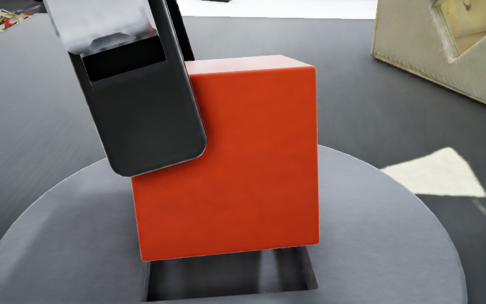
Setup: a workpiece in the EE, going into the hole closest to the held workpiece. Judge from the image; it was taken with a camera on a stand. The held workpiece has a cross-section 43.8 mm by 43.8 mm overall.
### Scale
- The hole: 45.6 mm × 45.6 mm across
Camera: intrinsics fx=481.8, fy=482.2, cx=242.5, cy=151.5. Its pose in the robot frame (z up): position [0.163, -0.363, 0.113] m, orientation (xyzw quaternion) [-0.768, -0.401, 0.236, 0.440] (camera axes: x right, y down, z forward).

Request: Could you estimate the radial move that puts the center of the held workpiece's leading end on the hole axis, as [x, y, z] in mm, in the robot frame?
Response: [-0.1, -0.8, 0.0]
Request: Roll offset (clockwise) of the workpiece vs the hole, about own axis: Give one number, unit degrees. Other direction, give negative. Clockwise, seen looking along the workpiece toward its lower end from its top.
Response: -1
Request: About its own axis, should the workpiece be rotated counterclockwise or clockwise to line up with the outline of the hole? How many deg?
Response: clockwise, 1°
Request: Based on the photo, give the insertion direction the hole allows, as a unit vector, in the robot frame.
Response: [0.00, 0.00, -1.00]
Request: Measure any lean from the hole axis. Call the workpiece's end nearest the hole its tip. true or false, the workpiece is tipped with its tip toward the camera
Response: true
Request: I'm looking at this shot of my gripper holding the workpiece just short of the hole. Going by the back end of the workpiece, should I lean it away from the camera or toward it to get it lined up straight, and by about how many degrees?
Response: Toward the camera, 15°
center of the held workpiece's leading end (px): (226, 219)
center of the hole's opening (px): (224, 236)
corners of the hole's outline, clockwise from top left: (151, 196), (288, 188), (319, 289), (138, 302)
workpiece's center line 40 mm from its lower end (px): (216, 79)
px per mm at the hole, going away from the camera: 2.2
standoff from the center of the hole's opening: 6.1 mm
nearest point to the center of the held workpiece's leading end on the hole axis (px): (224, 220)
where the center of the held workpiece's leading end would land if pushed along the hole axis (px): (227, 235)
